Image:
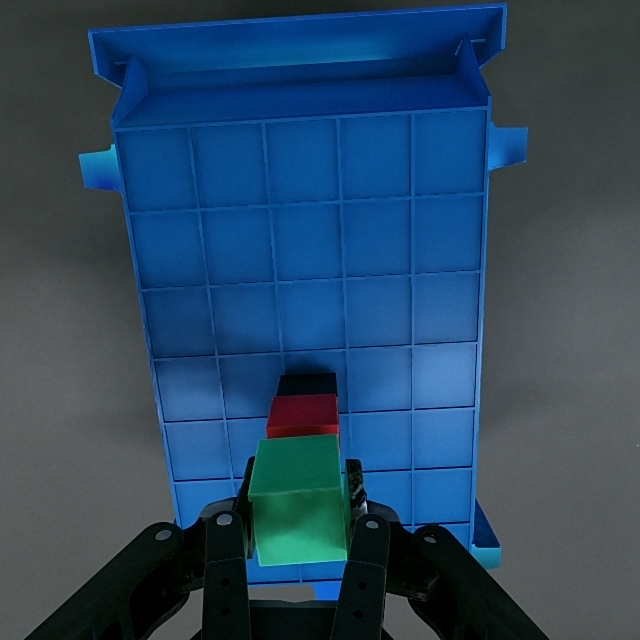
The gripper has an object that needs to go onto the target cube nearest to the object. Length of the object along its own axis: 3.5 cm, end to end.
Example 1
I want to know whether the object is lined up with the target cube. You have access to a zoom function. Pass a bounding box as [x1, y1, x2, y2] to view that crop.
[240, 340, 430, 530]
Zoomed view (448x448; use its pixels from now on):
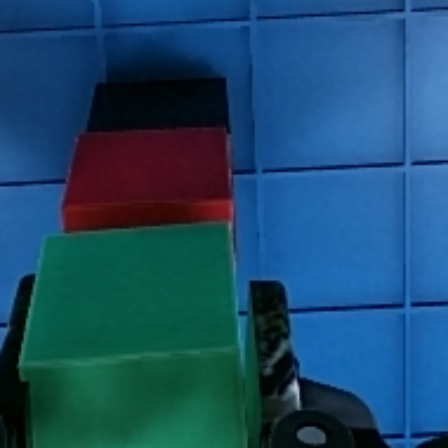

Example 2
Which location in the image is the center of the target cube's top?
(151, 278)

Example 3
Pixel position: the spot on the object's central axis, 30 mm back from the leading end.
(140, 422)

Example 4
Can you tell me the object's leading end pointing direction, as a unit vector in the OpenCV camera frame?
[-0.01, -0.33, 0.94]

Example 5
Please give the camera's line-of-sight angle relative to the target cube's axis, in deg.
32.8°

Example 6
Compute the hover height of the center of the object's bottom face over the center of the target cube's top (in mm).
15.3 mm

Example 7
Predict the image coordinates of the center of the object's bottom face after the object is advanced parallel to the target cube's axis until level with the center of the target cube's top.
(148, 260)

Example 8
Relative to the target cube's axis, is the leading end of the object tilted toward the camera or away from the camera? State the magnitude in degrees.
toward, 4.1°

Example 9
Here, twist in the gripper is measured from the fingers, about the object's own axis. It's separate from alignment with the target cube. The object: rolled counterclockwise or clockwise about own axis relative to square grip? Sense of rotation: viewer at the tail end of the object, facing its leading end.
counterclockwise

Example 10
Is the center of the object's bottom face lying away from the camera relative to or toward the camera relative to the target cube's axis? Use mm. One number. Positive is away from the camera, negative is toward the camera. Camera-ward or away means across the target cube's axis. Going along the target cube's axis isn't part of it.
-4.3

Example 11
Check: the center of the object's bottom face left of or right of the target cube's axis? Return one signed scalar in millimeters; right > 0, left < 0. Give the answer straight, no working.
-0.8

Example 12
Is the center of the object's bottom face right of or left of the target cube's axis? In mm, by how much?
left, 0.8 mm

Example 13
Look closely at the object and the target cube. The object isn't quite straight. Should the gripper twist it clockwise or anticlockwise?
clockwise

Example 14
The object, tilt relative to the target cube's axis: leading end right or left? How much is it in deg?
left, 1.0°
